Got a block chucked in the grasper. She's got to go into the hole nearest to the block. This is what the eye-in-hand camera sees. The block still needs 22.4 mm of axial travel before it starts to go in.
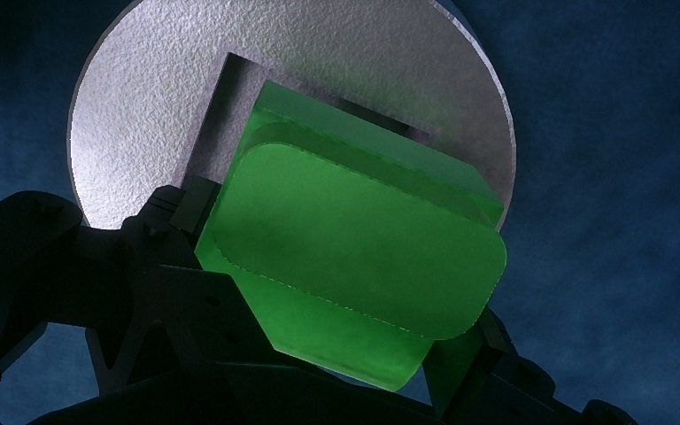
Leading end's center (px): (328, 222)
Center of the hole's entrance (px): (292, 182)
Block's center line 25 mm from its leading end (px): (329, 256)
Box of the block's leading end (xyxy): [187, 78, 474, 349]
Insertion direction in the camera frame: [0.01, -0.52, 0.86]
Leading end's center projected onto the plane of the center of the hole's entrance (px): (329, 184)
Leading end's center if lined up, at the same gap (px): (286, 219)
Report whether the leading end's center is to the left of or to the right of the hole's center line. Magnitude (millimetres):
11.8 mm right
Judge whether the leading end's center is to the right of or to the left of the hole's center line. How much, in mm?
11.8 mm right
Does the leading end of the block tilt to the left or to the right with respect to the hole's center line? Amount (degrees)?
0.9° left
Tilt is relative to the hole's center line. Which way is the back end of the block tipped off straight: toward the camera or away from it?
The back end is tipped toward the camera.
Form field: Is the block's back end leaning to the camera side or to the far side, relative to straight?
The back end leans 12.2° to the camera side.
